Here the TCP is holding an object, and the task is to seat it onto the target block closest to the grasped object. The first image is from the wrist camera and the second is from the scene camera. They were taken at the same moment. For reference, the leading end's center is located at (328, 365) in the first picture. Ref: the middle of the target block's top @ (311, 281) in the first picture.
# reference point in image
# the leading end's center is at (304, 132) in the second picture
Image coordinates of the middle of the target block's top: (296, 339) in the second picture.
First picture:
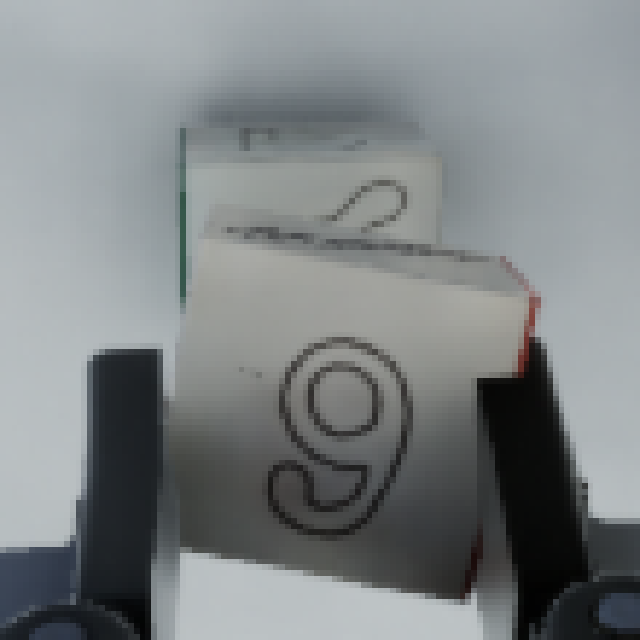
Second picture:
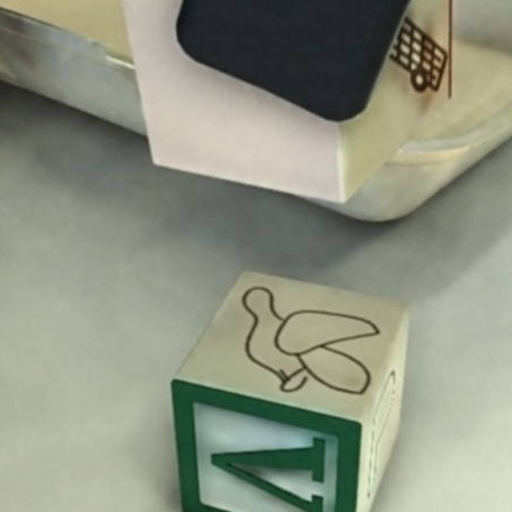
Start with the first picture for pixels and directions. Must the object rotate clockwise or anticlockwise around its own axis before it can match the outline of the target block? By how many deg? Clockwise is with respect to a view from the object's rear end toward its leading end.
Anticlockwise, 12.2°
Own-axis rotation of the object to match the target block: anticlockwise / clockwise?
Anticlockwise
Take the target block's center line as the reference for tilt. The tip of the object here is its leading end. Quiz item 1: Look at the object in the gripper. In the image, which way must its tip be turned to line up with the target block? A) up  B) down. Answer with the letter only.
A
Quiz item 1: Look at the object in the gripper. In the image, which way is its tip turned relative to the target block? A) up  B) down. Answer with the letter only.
B
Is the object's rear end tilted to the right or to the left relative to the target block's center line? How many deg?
Left, 0.8°
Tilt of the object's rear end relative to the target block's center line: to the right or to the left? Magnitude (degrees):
Left, 0.8°
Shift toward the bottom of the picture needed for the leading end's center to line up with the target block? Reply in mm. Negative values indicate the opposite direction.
-0.7
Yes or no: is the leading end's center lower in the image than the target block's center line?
Yes
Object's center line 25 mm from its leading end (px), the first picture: (338, 411)
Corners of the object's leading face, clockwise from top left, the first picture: (208, 199), (505, 257), (444, 527), (155, 471)
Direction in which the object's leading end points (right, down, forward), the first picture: [0.03, -0.20, 0.98]
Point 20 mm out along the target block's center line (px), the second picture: (297, 230)
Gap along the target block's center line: 35.3 mm
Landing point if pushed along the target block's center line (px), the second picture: (301, 339)
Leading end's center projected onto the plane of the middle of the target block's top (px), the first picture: (313, 287)
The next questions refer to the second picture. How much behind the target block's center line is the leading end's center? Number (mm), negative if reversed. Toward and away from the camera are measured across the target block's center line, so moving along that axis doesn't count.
0.0
